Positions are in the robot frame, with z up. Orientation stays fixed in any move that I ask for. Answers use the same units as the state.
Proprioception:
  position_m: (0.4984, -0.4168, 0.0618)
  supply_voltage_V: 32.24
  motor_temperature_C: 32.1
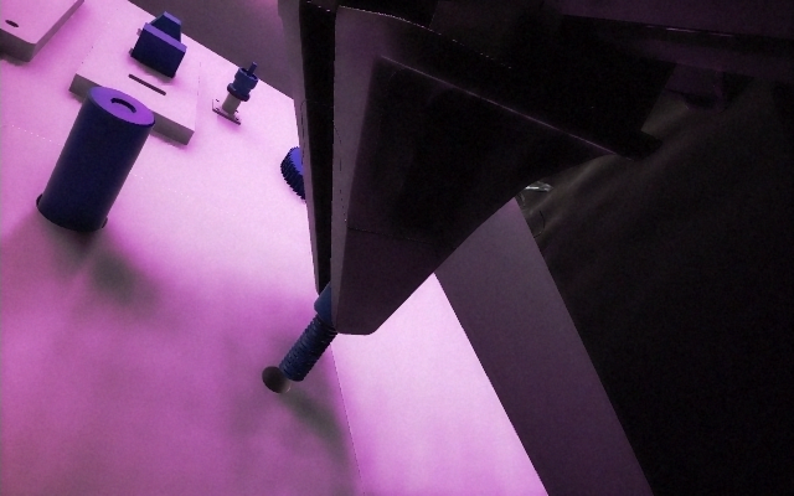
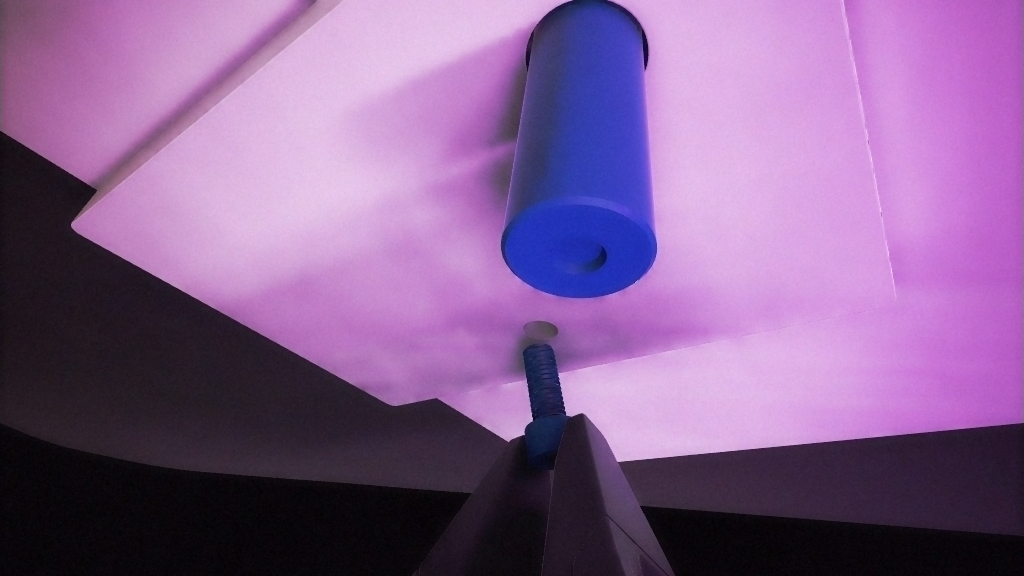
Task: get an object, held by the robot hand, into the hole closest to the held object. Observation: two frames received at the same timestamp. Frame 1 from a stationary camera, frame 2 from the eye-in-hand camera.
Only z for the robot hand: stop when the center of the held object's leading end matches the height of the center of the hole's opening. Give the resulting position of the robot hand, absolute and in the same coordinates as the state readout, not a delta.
(0.4984, -0.4168, 0.0567)

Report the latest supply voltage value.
32.24 V

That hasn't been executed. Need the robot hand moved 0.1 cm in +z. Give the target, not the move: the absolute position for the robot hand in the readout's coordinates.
(0.4984, -0.4168, 0.0628)
